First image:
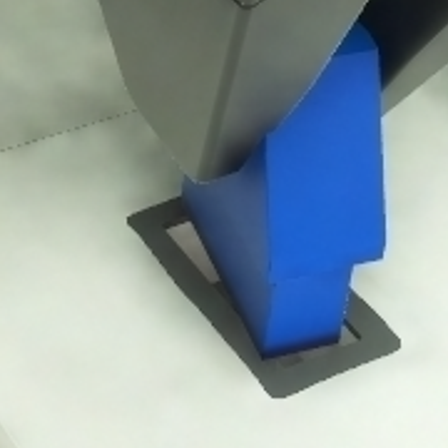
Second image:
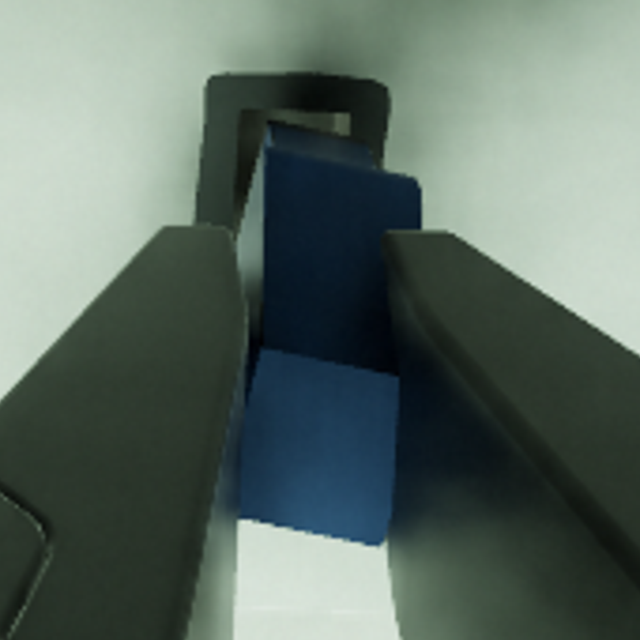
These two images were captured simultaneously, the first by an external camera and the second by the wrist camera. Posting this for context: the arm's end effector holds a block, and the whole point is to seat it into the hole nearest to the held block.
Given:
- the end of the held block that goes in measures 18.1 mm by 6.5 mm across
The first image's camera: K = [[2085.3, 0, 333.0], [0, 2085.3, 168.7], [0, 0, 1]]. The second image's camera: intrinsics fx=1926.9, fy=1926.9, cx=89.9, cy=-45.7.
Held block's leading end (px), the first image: [257, 270]
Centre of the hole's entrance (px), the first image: [259, 279]
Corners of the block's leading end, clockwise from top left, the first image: [180, 201], [253, 187], [339, 343], [262, 360]
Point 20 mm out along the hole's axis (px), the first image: [278, 77]
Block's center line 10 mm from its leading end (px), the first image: [271, 178]
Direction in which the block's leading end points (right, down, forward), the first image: [-0.13, 0.73, 0.67]
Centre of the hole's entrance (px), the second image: [286, 252]
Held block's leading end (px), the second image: [283, 258]
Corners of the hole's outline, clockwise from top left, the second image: [238, 106], [353, 112], [332, 395], [220, 389]
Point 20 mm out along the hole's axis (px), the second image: [320, 363]
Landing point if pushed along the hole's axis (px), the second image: [282, 253]
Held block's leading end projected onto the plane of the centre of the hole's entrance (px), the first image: [256, 281]
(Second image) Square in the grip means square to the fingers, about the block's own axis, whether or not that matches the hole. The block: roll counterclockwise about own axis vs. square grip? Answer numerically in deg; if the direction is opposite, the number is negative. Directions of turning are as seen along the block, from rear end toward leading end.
-11.5
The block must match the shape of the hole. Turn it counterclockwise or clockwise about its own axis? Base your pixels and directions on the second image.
Counterclockwise
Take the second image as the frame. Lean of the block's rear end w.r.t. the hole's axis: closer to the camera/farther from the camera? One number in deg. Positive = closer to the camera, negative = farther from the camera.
-4.0
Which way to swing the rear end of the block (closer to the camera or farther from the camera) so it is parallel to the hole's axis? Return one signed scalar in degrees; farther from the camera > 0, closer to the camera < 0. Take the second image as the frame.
-4.0
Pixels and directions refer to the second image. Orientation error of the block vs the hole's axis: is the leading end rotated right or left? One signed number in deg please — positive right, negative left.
2.0
